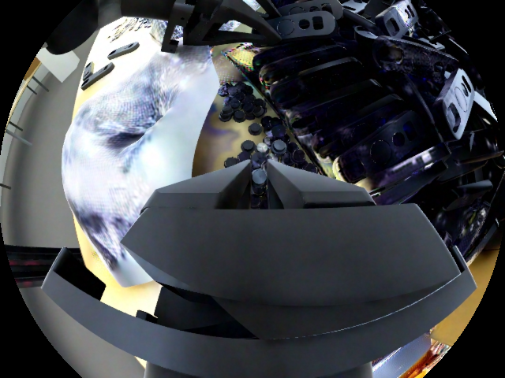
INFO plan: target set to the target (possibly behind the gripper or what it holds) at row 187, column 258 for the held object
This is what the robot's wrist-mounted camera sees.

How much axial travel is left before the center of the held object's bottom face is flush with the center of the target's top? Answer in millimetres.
Unclear from nearly end-on: probably 10 to 24 mm. A side view would help.
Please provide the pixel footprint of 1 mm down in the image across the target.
1.3
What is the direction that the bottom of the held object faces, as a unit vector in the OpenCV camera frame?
[0.03, 0.19, 0.98]
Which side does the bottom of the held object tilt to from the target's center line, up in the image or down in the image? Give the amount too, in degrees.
Hard to tell from this view: probably between 22 deg up and 14 deg down. I'd look again from closer, or from another side.
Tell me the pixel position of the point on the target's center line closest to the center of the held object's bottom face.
(258, 181)
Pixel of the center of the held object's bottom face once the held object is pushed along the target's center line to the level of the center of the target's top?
(258, 185)
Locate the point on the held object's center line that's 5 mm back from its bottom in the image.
(259, 177)
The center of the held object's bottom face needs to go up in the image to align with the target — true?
no
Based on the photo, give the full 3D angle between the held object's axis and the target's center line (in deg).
2
